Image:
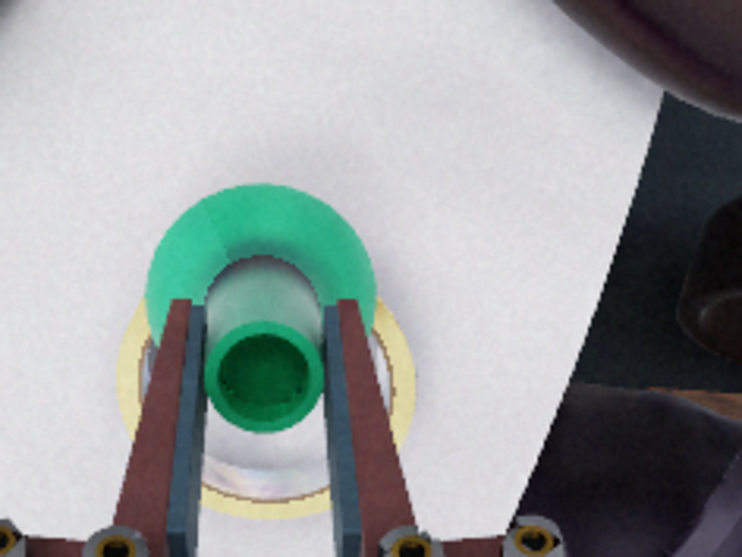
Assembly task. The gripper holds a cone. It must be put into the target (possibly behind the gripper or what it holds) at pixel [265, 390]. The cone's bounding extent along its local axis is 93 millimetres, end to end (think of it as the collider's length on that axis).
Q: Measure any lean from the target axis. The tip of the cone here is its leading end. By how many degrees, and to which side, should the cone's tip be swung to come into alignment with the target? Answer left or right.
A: 4 degrees, right

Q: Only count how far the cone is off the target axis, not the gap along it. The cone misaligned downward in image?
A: No
